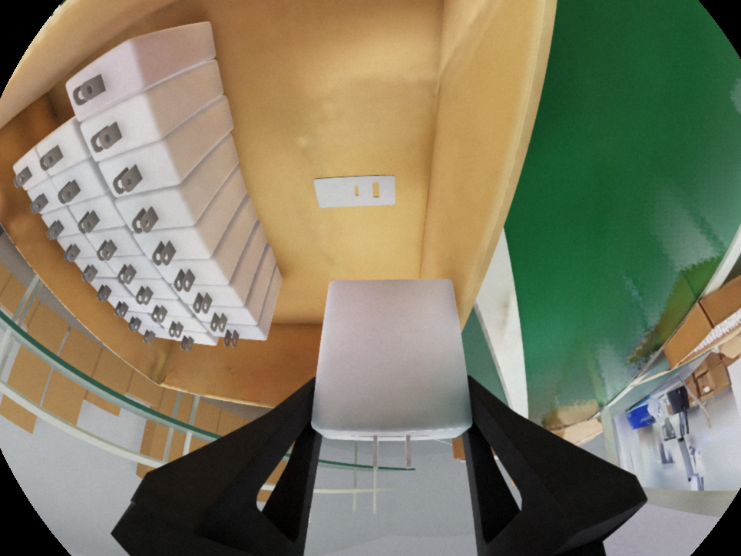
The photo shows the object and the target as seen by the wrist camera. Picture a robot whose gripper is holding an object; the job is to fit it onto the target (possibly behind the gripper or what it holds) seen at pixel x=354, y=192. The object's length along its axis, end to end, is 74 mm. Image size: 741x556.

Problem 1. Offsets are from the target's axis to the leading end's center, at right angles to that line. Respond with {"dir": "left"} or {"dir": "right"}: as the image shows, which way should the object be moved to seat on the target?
{"dir": "left"}

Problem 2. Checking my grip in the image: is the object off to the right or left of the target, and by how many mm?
Right, 21.8 mm

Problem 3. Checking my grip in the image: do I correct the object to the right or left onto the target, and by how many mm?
Left, 21.8 mm

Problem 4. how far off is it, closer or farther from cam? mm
farther, 3.8 mm

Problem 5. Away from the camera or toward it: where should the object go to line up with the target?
Toward it

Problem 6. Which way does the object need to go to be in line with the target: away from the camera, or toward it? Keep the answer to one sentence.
It needs to go toward the camera.
